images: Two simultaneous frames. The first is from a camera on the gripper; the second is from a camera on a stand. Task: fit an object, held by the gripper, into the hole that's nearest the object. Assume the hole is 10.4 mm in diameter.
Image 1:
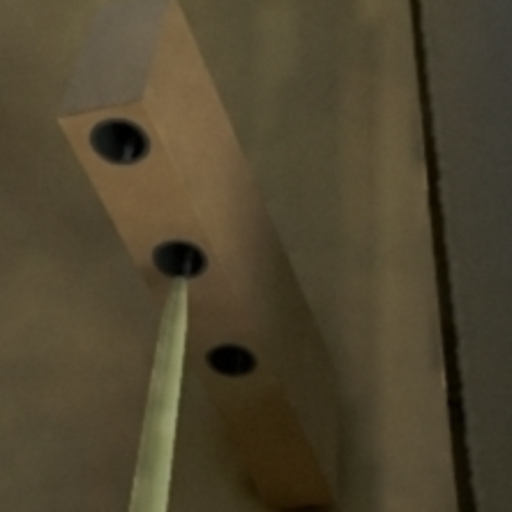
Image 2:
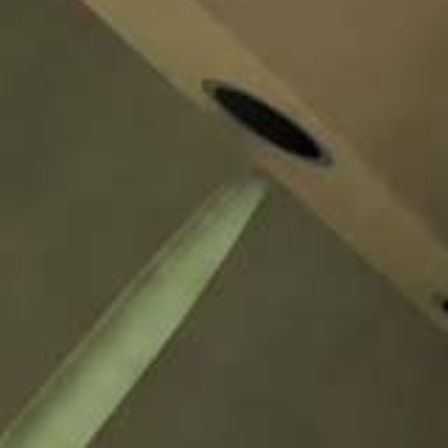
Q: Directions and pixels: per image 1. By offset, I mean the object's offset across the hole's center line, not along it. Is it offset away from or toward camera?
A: Away
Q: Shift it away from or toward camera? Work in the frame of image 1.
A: Toward
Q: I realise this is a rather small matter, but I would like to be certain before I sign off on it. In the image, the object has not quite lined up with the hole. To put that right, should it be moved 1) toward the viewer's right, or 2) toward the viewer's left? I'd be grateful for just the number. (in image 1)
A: 2
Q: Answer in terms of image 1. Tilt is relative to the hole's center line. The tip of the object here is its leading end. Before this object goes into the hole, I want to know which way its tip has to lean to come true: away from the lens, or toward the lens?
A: Toward the lens
